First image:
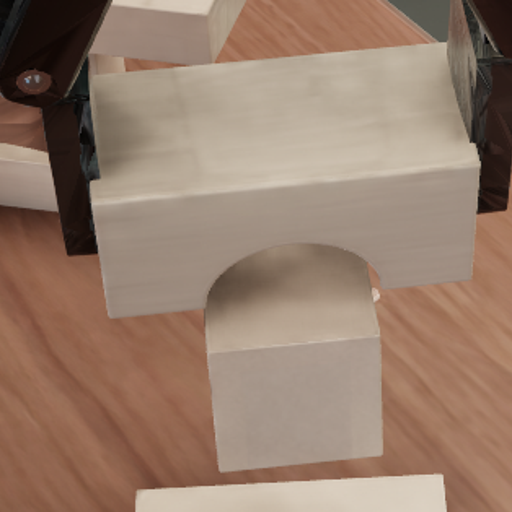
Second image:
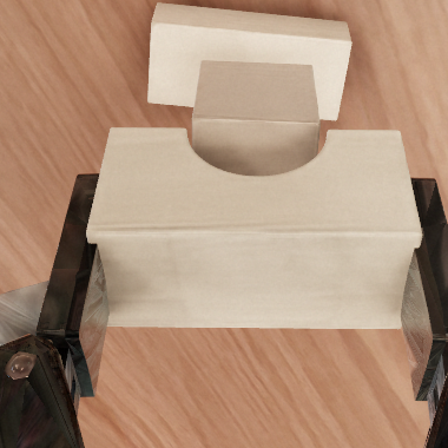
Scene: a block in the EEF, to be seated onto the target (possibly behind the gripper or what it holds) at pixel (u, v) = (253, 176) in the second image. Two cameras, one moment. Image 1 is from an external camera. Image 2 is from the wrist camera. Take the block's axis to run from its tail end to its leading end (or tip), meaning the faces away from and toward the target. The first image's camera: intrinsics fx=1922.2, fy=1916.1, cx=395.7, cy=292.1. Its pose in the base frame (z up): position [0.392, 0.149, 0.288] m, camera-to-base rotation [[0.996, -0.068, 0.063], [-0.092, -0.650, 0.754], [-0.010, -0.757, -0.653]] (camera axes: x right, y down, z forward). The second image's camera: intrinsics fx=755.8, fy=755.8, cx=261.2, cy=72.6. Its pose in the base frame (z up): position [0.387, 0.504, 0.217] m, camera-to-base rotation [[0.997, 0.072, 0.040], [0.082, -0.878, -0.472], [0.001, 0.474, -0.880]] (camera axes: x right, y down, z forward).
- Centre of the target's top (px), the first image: [286, 285]
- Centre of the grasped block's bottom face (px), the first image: [282, 237]
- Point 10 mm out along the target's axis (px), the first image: [283, 240]
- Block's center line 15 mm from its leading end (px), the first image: [280, 176]
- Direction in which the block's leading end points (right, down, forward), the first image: [-0.02, 0.65, 0.76]
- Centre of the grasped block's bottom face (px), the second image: [254, 176]
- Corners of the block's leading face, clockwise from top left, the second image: [110, 125], [400, 128], [384, 222], [123, 220]
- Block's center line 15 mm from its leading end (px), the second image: [254, 228]
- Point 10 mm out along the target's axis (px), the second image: [253, 203]
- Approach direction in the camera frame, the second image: [0.00, -0.47, 0.88]
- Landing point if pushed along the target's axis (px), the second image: [255, 159]
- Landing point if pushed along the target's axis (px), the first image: [284, 267]

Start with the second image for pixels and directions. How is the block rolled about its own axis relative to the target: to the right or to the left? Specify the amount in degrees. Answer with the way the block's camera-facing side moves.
1 degree left

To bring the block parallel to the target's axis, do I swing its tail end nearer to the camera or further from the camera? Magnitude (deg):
9 degrees nearer

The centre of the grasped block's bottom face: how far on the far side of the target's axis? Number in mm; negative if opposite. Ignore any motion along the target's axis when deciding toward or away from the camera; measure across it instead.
-4.8

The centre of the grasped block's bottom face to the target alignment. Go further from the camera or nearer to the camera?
Further
